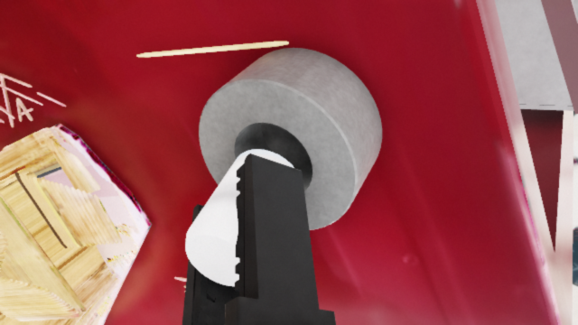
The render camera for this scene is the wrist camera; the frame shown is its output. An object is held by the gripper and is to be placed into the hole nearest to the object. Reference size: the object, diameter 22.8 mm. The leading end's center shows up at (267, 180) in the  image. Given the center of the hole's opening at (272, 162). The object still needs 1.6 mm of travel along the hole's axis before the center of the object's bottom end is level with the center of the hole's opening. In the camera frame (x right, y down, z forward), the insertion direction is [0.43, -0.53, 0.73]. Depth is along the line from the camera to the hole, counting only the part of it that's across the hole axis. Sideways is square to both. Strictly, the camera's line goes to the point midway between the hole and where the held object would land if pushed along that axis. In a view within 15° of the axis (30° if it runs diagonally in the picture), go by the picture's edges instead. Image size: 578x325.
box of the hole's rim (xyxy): [234, 122, 312, 198]
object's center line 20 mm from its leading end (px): (239, 227)
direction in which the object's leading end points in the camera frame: [0.35, -0.60, 0.72]
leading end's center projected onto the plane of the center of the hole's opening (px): (269, 177)
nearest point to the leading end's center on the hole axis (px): (269, 165)
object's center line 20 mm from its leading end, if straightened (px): (232, 221)
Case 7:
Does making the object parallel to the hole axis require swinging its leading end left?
no
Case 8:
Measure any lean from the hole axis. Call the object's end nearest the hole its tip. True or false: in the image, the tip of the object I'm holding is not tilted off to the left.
False
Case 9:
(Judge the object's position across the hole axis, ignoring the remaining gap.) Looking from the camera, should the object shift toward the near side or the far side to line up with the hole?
Near side
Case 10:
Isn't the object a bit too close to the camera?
No
